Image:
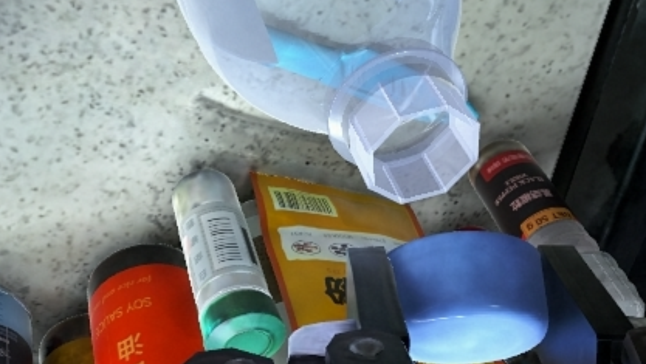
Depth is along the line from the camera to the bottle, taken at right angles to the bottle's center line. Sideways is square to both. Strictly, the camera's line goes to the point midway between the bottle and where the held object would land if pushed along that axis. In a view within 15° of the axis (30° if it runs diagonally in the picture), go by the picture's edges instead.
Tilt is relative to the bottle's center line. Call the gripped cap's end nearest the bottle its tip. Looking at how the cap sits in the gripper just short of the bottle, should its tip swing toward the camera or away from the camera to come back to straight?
Its tip should swing 11° away from the camera.
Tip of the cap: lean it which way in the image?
Left
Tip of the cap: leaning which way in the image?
Right
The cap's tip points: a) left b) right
b
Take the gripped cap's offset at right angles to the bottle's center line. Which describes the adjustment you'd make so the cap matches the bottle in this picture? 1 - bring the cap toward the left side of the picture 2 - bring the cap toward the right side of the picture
2
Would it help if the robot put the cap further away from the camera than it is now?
No
